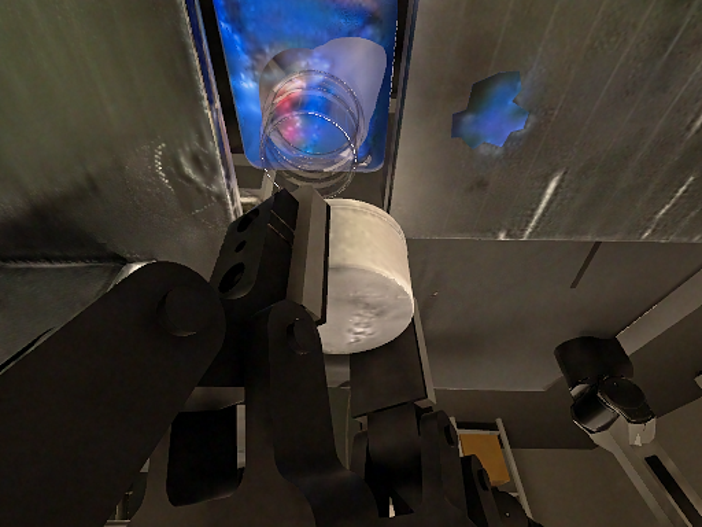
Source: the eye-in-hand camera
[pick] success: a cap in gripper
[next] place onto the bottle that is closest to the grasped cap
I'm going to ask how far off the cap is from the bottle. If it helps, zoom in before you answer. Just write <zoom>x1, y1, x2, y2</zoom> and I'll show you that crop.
<zoom>200, 30, 500, 330</zoom>
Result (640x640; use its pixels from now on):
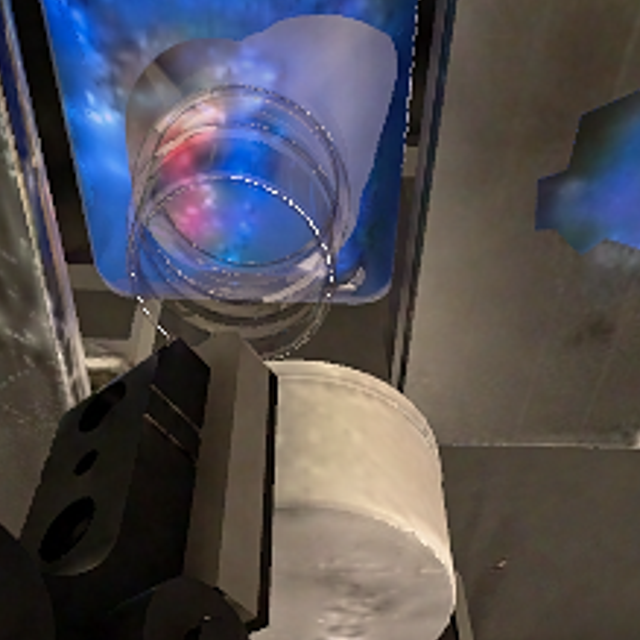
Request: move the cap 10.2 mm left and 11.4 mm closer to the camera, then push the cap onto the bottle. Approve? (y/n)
Yes. It's already straight, so go ahead.
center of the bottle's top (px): [233, 280]
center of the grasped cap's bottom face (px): [294, 476]
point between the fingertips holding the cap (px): [299, 521]
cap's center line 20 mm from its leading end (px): [296, 592]
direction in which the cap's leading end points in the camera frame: [-0.03, -0.73, 0.68]
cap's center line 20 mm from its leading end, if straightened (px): [295, 591]
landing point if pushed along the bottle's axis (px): [292, 343]
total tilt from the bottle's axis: 1°
